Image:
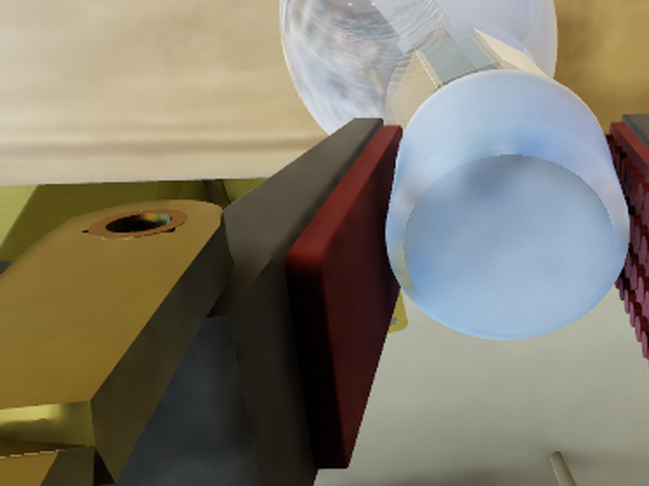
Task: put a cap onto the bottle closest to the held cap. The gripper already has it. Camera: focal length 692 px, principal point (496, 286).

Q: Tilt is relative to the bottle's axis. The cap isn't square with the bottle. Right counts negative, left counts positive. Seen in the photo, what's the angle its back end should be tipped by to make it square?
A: -13°
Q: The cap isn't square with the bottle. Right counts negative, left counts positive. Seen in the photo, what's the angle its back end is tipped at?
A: 13°
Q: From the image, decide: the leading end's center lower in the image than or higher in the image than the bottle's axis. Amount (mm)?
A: 1.8 mm lower
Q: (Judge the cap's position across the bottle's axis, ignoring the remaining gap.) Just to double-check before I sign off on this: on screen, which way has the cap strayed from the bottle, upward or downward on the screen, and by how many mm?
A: Downward, 1.8 mm
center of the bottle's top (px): (493, 146)
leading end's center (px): (502, 171)
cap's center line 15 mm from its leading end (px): (506, 221)
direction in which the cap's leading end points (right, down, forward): [-0.02, -0.58, 0.81]
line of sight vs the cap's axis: 26°
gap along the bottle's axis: 5.4 mm
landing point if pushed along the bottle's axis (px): (493, 157)
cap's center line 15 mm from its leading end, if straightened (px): (532, 218)
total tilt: 13°
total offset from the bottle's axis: 1.8 mm
